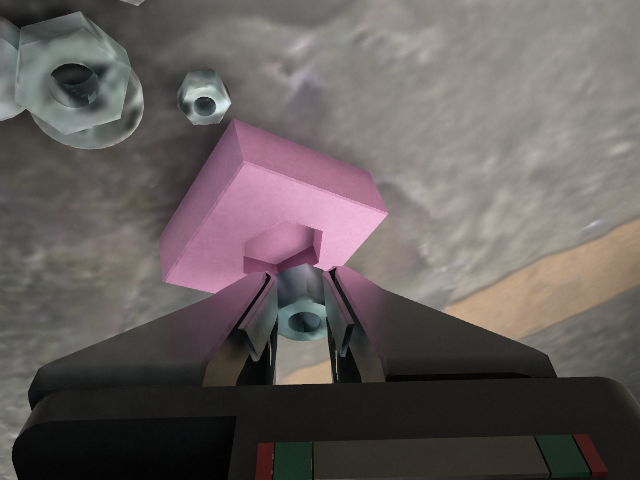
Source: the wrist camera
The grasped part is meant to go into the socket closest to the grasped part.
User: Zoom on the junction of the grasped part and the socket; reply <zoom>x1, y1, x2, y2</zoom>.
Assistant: <zoom>200, 200, 400, 400</zoom>
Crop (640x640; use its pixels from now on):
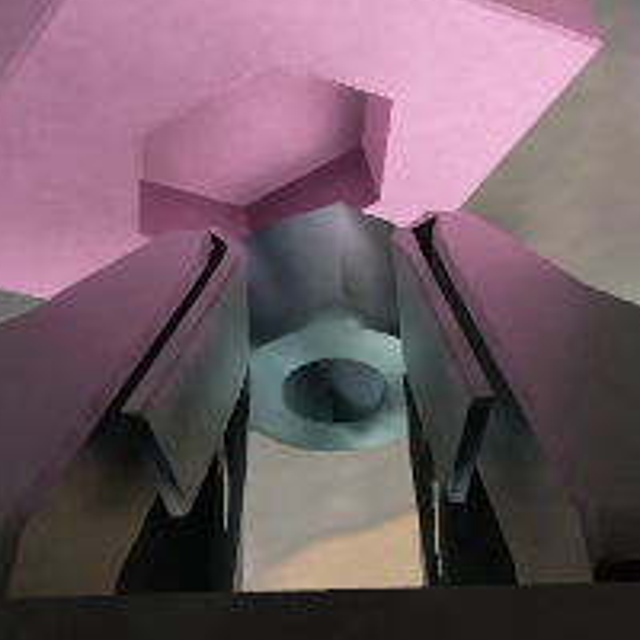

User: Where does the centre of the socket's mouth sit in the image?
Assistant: x=264, y=167

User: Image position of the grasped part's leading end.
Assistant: x=331, y=275

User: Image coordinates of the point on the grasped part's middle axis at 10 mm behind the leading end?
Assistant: x=334, y=380

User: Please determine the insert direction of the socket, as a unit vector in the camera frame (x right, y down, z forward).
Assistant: [-0.23, -0.70, 0.67]

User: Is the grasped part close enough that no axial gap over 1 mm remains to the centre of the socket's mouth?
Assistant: no

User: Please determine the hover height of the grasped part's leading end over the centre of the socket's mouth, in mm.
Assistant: 11.8 mm

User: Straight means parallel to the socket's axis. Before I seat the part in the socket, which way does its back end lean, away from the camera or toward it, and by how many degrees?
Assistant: Toward the camera, by 2 degrees.

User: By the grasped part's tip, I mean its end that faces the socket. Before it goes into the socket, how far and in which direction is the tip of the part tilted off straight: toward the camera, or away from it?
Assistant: 2° away from the camera

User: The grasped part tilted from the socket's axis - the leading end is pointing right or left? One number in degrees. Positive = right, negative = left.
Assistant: 11

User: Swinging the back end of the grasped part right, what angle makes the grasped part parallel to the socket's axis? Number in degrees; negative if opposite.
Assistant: 11

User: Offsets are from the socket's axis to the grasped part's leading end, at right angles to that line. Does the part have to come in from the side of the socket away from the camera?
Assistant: Yes

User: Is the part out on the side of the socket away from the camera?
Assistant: Yes

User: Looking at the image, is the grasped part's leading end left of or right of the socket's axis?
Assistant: right
